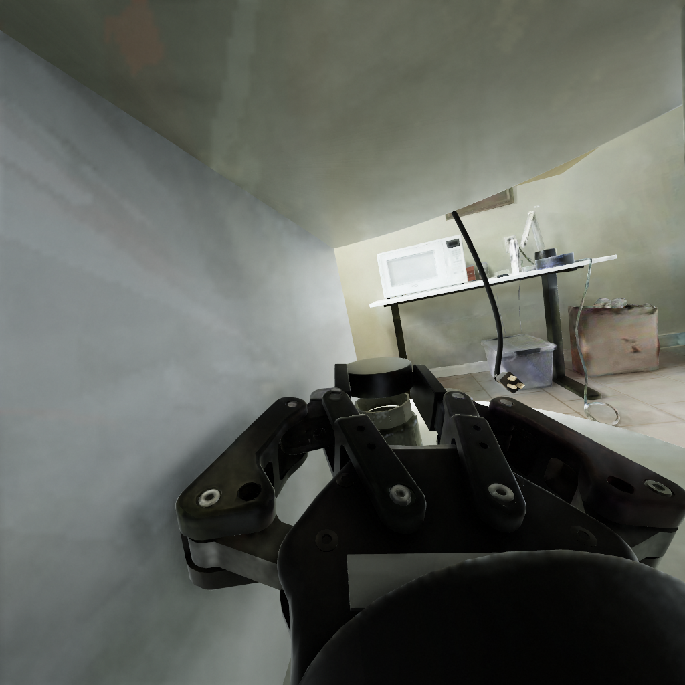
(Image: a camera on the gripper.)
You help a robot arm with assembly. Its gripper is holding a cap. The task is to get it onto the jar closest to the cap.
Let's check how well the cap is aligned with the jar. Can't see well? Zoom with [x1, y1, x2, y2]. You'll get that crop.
[310, 350, 420, 460]
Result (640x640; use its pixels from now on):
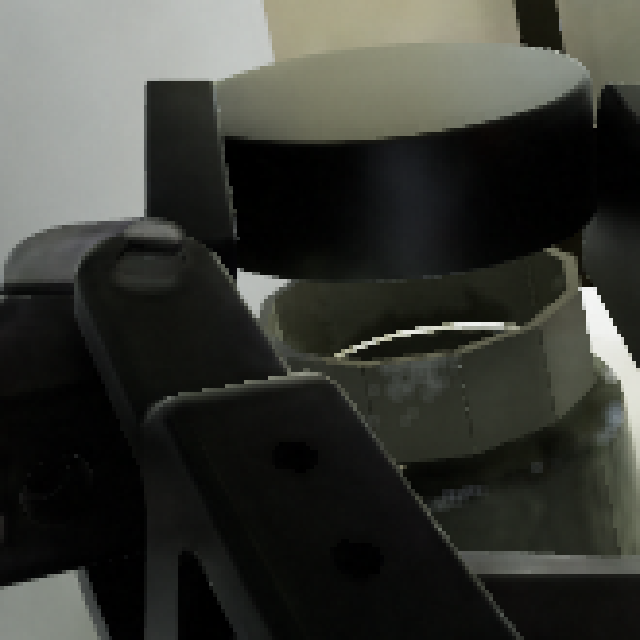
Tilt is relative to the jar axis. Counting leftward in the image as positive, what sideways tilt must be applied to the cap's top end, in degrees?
4°
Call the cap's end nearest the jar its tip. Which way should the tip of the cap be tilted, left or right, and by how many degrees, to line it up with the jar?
Right, 4 degrees
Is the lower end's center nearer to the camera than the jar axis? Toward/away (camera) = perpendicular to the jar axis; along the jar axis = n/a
Yes
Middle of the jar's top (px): (414,294)
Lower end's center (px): (393,213)
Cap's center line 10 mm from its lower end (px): (383,125)
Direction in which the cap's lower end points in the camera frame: [0.13, 0.98, 0.14]
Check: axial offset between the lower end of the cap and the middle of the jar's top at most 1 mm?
No
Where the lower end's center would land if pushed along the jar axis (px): (415,327)
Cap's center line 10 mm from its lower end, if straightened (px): (376,126)
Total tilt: 4°
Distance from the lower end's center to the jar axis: 10 mm
